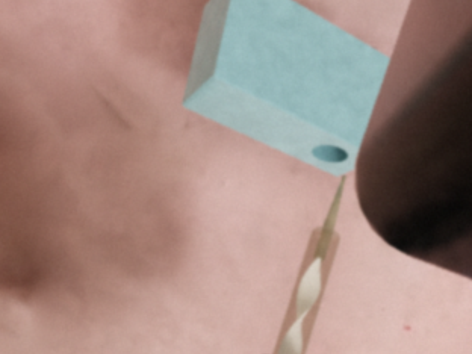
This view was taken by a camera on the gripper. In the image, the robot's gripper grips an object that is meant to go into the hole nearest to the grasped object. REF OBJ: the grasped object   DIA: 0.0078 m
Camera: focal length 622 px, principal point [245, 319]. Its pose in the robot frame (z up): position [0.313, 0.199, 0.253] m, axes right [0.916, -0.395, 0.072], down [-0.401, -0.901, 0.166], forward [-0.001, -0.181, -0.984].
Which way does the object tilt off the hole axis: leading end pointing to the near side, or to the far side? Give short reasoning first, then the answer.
Leading end at [344, 175]
30 mm back along its center line: [312, 279]
If it were straight, that would be at [326, 284]
The difference has a component of 1.9 px to the near side
At about 1.03 px/mm, that's 1.9 / 1.03 = 1.8 mm
Its back end leans asin(1.8 / 30) = 3° that way, so its leading end points to the far side
Answer: far side
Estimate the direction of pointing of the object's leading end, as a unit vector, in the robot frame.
[0.65, 0.67, -0.36]
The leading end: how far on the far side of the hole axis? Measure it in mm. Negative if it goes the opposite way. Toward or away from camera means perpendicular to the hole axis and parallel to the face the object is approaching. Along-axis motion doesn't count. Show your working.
Leading end at [344, 175], hole at [329, 154]
Gap along the axis ≈ 4.2 mm
Pushed straight in, it lands at [347, 161]
Its miss has a component of 4.6 px to the far side
Scale that way ≈ 1.75 px/mm
Offset = 4.6 / 1.75 = 2.6 mm
Answer: 2.6
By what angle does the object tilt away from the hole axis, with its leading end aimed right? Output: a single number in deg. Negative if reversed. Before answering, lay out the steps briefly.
Leading end at [344, 175]
30 mm back along its center line: [312, 279]
If it were straight, that would be at [326, 284]
The difference has a component of 14.5 px left
At about 3.97 px/mm, that's 14.5 / 3.97 = 3.7 mm
Its back end leans asin(3.7 / 30) = 7° that way, so its leading end points right
Answer: 7
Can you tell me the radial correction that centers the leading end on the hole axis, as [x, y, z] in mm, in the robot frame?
[-3.9, 3.5, 1.5]
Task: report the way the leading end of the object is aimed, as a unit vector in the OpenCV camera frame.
[0.31, -0.92, 0.23]
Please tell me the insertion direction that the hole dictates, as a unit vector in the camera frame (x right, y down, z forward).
[0.19, -0.97, 0.18]
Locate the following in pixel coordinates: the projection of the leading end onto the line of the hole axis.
[327, 169]
